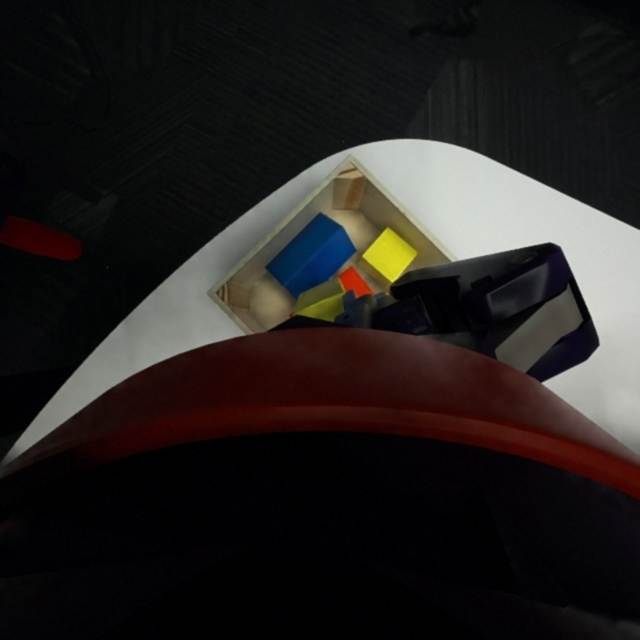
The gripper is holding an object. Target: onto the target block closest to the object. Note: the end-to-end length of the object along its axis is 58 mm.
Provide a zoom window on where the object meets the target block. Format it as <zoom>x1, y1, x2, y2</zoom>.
<zoom>230, 230, 390, 390</zoom>
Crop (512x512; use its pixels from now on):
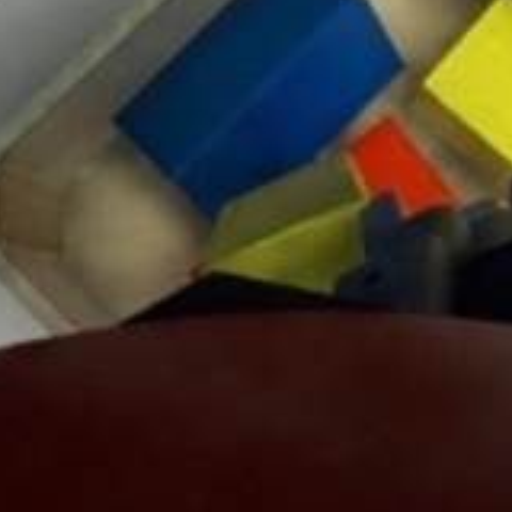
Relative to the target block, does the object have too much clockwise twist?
Yes.
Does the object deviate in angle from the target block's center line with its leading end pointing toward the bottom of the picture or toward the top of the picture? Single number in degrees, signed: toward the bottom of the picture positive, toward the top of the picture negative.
-16
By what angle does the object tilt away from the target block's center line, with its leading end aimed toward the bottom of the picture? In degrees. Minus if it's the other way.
-16
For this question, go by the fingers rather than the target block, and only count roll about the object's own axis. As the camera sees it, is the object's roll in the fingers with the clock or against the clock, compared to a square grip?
with the clock
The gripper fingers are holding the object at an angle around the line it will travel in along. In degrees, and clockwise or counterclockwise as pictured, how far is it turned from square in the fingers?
5 degrees, clockwise
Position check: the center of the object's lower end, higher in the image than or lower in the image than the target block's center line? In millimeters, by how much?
0 mm
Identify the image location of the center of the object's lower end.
[313, 237]
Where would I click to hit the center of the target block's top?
[327, 243]
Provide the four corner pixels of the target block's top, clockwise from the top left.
[185, 273], [389, 112], [469, 213], [265, 374]
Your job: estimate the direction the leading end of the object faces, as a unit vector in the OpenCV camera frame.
[0.01, -0.24, 0.97]
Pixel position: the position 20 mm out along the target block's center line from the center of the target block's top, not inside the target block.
[329, 236]
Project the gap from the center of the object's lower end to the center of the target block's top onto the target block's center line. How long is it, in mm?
Can't tell exactly from nearly end-on: about 0 to 22 mm. A side view would help.
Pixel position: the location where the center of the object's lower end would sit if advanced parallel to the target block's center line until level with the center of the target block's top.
[312, 243]
